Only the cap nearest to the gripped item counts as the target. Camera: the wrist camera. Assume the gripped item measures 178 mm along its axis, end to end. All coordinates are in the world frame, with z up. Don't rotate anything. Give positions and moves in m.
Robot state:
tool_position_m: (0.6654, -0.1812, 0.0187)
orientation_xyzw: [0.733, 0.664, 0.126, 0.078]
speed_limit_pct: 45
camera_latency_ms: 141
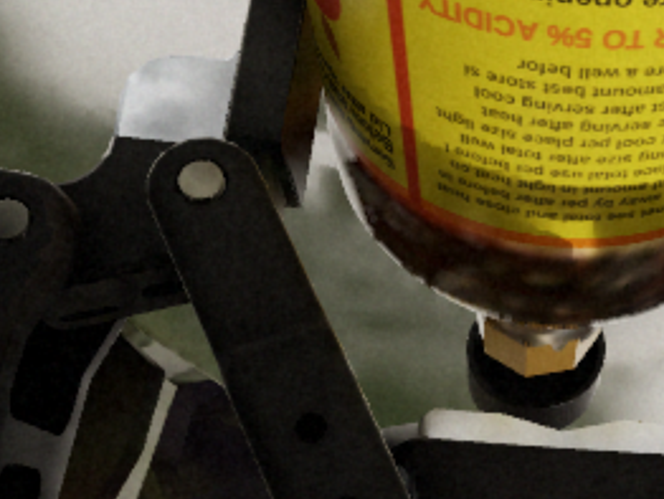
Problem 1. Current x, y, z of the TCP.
(0.6654, -0.1812, 0.0187)
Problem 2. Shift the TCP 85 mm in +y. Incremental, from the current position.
(0.0000, 0.0850, 0.0000)
